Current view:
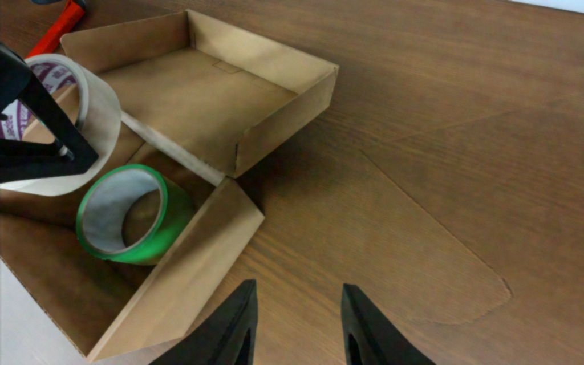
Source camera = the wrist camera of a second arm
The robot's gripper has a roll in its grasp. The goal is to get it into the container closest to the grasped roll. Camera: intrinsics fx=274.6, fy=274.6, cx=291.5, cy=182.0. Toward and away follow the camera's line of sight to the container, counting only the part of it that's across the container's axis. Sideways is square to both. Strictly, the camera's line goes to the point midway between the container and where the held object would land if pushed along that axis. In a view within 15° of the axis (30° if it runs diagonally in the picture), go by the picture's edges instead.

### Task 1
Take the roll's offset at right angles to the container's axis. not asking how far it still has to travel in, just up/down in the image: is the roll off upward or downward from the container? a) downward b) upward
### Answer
b

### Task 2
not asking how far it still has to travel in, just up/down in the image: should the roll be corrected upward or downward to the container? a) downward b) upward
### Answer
a

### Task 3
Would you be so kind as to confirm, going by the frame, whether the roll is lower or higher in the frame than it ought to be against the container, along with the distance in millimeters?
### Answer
Higher, 30 mm

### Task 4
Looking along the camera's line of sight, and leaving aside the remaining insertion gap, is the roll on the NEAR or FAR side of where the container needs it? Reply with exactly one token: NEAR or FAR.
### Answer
FAR

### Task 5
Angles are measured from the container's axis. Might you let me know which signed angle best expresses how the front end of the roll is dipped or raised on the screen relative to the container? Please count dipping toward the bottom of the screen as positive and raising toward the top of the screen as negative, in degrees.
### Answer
-10°

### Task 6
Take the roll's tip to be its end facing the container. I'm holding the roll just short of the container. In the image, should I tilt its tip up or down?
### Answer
Down
